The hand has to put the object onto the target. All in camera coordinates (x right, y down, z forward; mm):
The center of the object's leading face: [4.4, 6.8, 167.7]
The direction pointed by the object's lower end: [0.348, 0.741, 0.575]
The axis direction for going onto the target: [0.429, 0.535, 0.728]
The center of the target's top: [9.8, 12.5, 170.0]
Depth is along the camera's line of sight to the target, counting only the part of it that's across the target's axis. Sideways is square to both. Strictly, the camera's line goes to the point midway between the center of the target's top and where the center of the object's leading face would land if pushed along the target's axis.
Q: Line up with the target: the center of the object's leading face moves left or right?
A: right
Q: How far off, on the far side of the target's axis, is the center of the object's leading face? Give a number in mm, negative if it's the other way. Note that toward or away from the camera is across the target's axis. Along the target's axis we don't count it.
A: 4.1
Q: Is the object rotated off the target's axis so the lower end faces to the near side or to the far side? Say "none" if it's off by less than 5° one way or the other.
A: near side
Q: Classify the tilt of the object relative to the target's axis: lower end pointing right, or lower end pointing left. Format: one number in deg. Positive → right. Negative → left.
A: -11.1
